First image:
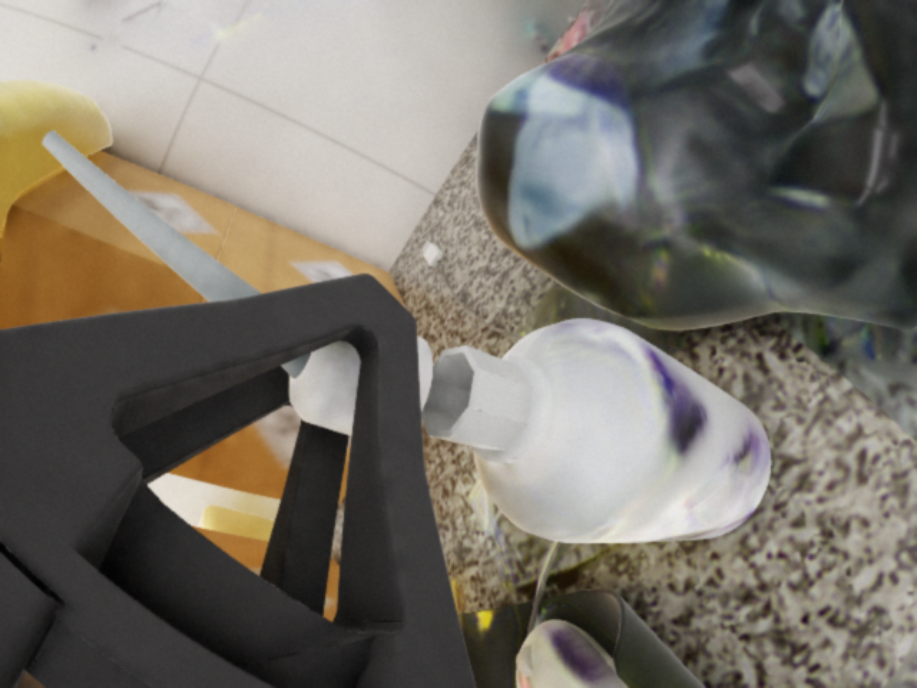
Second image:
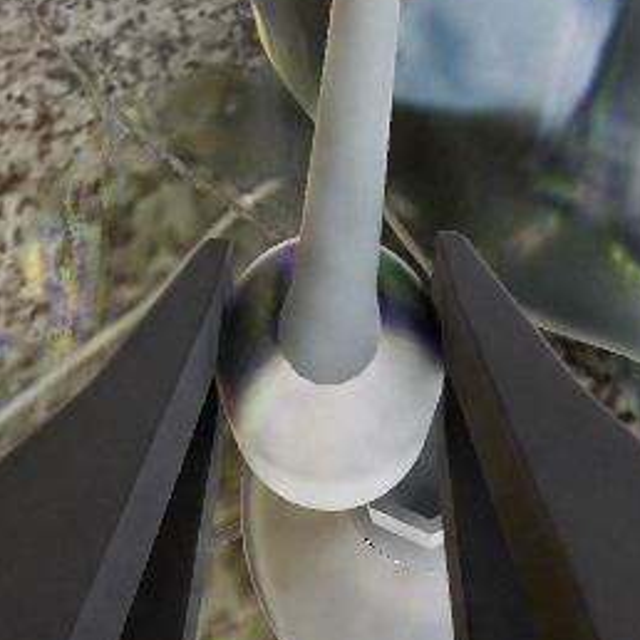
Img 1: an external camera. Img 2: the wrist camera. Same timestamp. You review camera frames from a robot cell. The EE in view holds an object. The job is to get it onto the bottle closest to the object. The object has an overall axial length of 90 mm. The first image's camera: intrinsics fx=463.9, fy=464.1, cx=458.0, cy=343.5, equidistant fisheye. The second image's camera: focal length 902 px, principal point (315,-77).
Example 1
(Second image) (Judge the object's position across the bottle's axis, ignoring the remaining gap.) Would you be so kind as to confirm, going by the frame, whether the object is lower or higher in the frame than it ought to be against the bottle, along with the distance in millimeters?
Higher, 4.4 mm
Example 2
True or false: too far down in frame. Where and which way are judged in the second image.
False
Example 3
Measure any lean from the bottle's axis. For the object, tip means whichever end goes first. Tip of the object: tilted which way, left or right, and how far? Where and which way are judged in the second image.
4° to the left
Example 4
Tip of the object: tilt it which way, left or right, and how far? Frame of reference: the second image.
4° to the right
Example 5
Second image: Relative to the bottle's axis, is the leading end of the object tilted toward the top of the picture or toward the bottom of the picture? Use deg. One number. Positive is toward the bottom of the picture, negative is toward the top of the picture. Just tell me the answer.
1
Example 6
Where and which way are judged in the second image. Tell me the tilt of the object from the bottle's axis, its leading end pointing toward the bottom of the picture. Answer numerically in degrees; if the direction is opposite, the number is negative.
1
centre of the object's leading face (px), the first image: (396,389)
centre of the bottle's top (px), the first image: (446,391)
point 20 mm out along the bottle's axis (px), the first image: (358,362)
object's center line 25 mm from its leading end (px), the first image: (293,349)
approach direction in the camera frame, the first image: [0.78, 0.31, 0.54]
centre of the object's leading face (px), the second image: (329,390)
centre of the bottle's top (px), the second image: (424,437)
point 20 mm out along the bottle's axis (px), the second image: (425,398)
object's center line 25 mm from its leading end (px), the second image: (329,325)
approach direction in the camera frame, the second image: [0.08, 0.64, 0.76]
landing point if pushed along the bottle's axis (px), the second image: (332,399)
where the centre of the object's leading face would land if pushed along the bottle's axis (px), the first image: (415,395)
